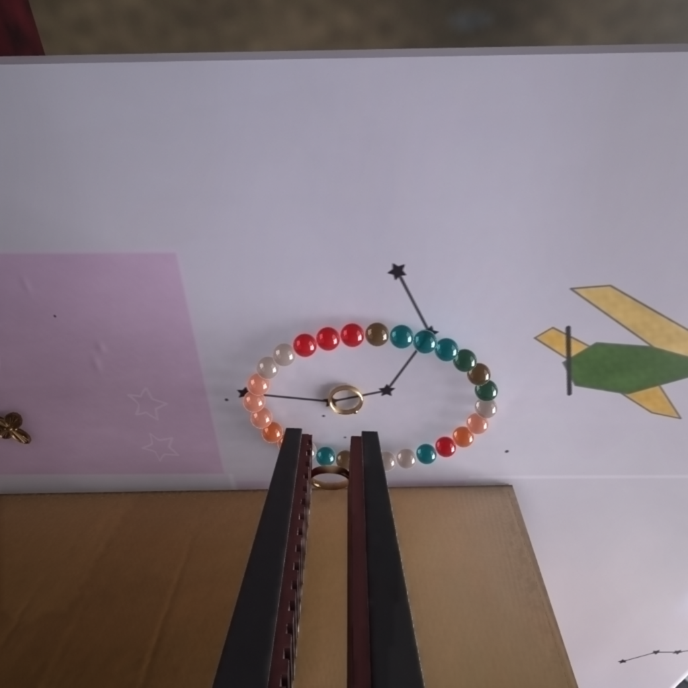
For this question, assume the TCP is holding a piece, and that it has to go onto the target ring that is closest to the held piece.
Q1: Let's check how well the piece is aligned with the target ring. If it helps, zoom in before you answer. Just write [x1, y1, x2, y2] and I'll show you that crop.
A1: [270, 350, 440, 520]
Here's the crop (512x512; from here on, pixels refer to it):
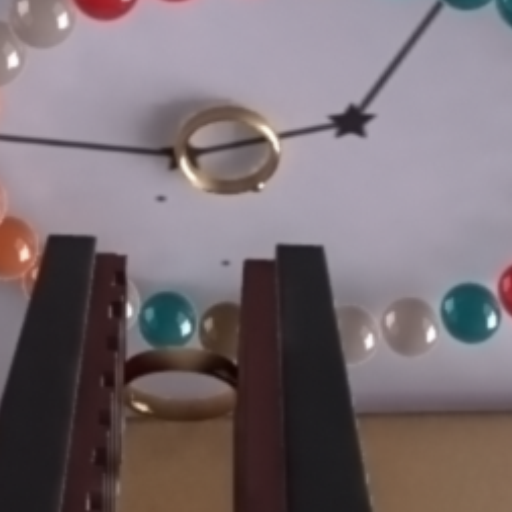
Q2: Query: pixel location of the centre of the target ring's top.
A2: (230, 159)
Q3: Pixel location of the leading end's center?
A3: (177, 374)
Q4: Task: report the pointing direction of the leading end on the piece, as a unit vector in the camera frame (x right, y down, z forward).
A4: [0.02, -0.75, 0.66]
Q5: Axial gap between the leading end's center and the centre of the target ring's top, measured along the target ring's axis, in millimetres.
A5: 33 mm
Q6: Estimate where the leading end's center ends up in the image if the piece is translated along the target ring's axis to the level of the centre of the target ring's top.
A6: (184, 158)
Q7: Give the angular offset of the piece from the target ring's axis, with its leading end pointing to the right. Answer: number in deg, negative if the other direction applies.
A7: 1
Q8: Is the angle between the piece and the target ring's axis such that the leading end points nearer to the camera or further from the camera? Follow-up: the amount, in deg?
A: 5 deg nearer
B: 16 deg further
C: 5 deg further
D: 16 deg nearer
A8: D
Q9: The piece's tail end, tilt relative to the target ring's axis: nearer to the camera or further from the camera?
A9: further
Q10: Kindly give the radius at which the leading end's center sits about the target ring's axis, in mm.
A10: 5 mm
